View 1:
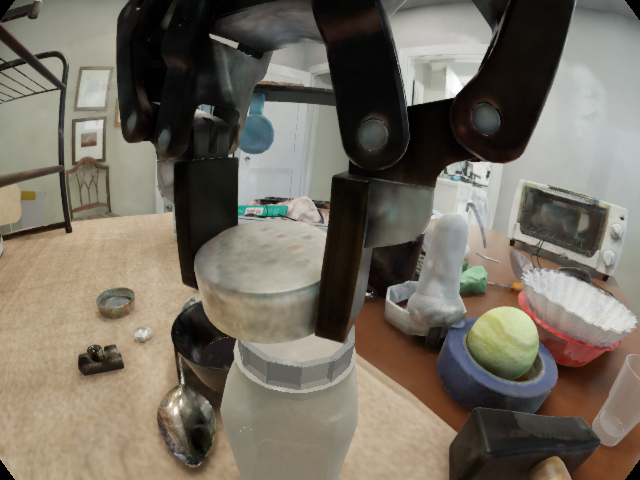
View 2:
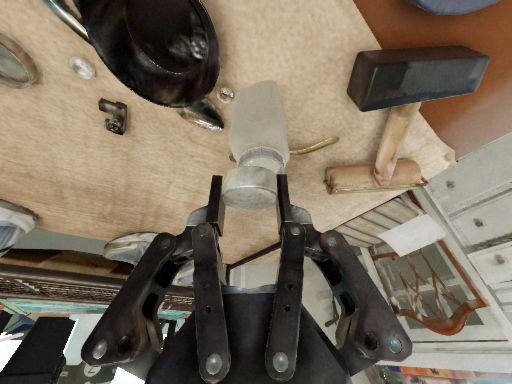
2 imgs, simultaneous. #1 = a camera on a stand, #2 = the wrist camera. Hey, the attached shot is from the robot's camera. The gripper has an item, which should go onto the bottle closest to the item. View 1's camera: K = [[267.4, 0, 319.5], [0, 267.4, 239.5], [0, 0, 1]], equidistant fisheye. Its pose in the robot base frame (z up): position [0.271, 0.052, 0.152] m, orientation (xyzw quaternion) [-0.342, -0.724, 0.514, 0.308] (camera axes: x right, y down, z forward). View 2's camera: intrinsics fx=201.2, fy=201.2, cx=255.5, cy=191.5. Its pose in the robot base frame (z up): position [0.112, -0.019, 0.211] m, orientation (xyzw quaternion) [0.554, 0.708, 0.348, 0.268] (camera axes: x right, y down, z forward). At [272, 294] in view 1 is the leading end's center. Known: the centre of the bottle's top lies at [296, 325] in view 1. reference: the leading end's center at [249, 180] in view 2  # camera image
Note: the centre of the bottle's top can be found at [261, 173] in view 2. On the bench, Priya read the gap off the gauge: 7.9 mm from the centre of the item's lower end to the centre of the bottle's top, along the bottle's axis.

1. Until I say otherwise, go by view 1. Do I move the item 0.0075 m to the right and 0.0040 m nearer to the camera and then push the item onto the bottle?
Not yet. Swing the item's back end 4° to the right and 9° further from the camera, pivoting on its leading end. Then make that move, and slide it straight on.
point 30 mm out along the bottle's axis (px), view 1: [303, 226]
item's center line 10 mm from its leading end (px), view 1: [270, 266]
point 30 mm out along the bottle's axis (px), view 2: [262, 206]
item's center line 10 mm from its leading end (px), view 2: [249, 193]
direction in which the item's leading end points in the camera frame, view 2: [-0.02, -0.88, 0.47]
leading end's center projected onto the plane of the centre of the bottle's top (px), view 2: [250, 172]
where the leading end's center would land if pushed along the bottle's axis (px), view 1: [271, 317]
